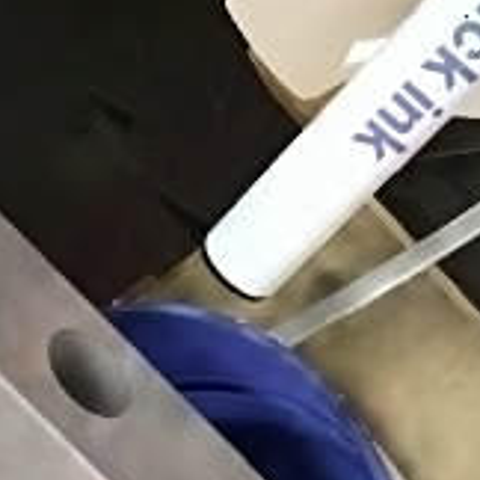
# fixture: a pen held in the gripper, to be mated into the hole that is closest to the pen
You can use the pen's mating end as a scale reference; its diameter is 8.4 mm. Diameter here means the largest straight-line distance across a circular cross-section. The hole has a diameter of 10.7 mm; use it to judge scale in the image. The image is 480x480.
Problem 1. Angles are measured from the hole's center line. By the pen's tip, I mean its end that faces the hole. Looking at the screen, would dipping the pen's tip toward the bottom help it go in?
No
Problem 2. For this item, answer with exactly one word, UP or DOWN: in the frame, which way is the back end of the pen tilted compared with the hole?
UP
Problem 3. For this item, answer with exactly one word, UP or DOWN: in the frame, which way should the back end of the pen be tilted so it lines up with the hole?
DOWN
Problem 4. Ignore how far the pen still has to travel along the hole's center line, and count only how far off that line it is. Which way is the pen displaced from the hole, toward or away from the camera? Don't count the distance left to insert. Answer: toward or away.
away
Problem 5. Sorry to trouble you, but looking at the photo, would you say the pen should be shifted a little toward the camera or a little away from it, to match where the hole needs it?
toward
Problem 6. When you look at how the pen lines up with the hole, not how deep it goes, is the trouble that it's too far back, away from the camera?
Yes
